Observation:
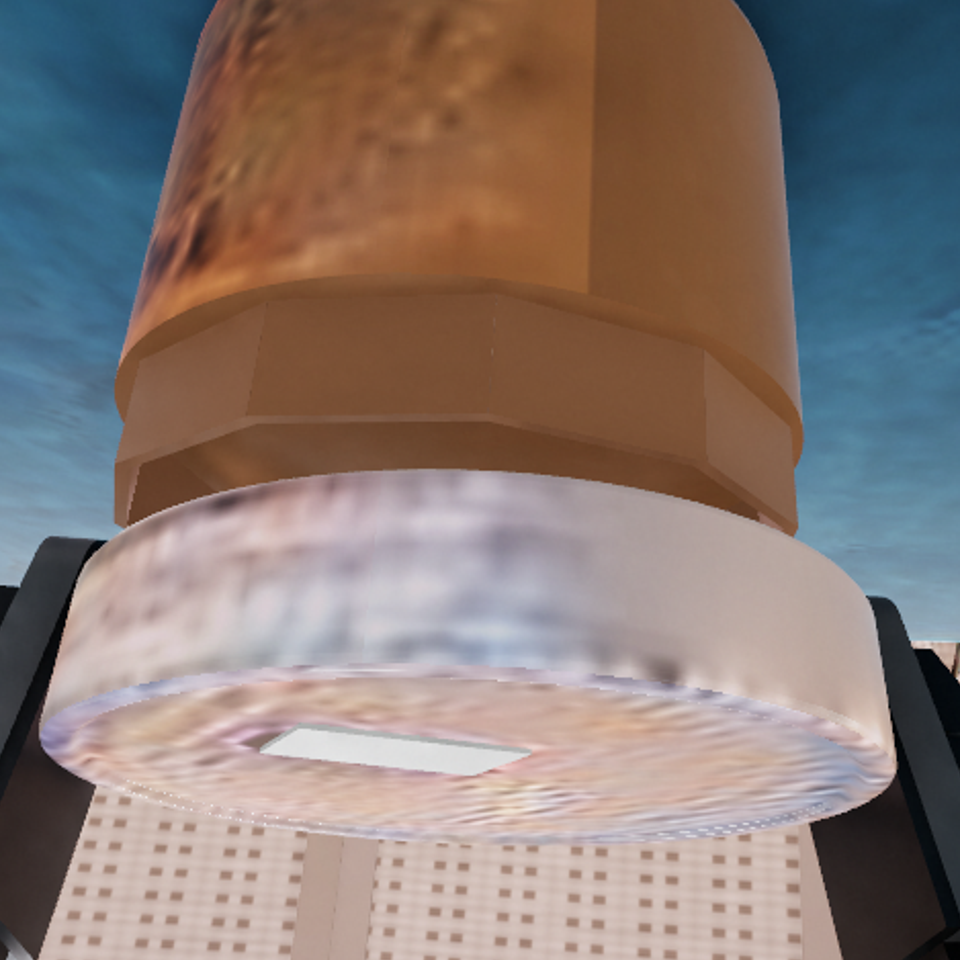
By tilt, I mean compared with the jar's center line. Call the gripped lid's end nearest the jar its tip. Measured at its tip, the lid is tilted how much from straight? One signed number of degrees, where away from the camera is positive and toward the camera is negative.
+8°

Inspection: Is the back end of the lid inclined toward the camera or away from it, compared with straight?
The back end is inclined 8° toward the camera.

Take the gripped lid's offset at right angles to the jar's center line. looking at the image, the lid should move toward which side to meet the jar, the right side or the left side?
the left side

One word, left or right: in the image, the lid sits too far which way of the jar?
right

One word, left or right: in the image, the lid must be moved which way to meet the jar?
left
